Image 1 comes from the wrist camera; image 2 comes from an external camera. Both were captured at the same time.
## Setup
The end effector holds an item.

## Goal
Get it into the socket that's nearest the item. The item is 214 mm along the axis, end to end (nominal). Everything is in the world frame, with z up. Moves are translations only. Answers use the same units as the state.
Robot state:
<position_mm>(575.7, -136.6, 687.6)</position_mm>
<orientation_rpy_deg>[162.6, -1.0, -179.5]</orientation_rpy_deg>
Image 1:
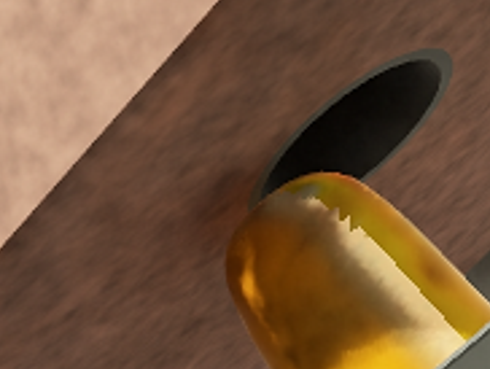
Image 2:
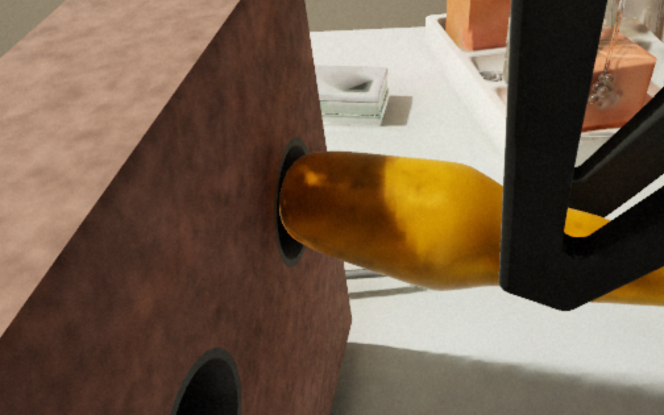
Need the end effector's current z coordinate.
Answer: 687.6
